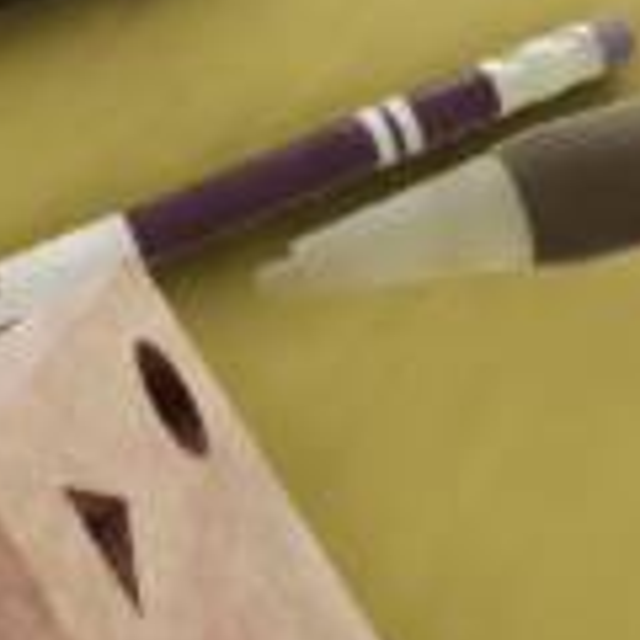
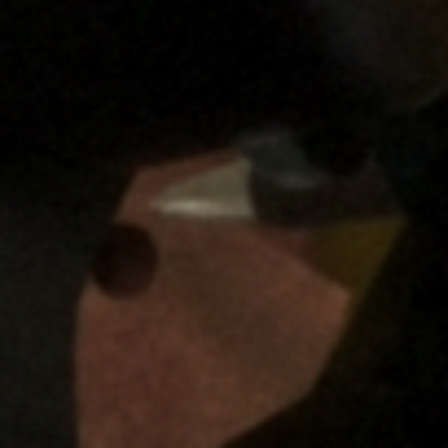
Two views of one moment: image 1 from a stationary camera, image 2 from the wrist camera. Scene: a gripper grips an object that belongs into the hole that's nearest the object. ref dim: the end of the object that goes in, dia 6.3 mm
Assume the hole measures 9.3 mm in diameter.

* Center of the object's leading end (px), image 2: (152, 204)

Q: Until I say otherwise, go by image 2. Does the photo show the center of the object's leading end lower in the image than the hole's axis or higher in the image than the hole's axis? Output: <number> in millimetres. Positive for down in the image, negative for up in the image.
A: -6

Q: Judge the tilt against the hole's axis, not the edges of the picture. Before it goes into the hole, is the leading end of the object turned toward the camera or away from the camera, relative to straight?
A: toward

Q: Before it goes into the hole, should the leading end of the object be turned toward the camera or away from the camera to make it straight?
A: away
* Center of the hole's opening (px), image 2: (124, 260)
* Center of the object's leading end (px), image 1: (257, 279)
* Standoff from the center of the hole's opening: 9 mm
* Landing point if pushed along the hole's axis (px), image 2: (120, 210)
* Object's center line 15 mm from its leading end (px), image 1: (457, 222)
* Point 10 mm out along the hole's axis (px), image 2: (161, 255)
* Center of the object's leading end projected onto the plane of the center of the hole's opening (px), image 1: (157, 336)
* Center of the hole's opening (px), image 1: (171, 397)
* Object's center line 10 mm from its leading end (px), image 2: (214, 195)
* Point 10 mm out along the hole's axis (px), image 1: (292, 330)

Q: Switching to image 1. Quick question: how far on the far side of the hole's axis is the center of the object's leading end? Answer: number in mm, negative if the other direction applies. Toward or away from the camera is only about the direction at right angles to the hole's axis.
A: 4

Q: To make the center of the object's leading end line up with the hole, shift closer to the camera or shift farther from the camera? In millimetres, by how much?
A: 4 mm closer
